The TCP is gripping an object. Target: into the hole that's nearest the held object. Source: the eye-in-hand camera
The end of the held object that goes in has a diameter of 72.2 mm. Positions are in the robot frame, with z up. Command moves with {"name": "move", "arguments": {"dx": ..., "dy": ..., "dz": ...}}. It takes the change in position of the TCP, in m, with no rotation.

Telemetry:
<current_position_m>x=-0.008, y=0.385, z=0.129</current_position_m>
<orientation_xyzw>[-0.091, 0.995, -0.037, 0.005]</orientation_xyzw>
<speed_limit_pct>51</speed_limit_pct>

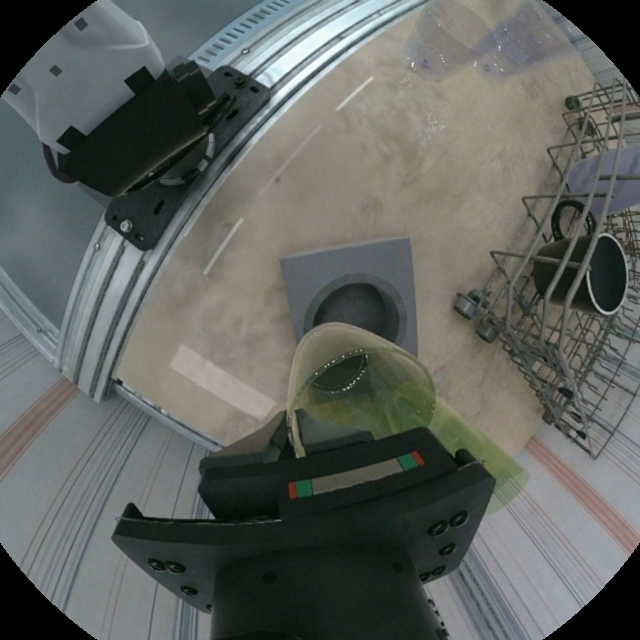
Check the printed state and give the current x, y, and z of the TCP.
x=-0.008, y=0.385, z=0.129
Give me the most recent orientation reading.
[-0.091, 0.995, -0.037, 0.005]
